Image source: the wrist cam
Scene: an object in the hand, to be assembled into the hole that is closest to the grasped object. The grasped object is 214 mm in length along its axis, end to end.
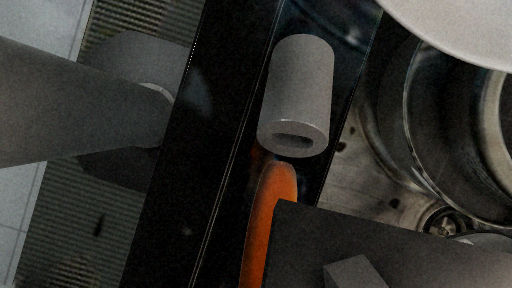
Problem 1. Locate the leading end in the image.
(280, 163)
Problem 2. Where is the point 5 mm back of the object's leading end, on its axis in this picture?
(279, 175)
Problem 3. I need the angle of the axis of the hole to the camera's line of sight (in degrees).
60
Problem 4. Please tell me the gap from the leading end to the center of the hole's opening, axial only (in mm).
10.9
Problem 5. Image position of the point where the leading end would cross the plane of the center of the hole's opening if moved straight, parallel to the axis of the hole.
(284, 140)
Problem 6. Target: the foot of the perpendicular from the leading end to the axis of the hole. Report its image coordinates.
(288, 164)
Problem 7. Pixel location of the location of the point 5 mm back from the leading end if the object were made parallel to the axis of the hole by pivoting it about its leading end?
(279, 174)
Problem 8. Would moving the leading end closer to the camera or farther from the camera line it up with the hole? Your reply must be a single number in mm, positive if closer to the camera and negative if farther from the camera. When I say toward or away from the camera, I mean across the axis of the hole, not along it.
0.1
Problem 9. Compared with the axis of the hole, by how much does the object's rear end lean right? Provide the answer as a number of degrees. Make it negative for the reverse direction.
1
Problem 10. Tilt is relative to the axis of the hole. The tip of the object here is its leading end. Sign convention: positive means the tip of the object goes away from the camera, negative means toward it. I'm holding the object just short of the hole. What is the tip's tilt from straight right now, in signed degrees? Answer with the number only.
-3
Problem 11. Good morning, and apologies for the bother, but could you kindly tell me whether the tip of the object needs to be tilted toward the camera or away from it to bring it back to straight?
Away
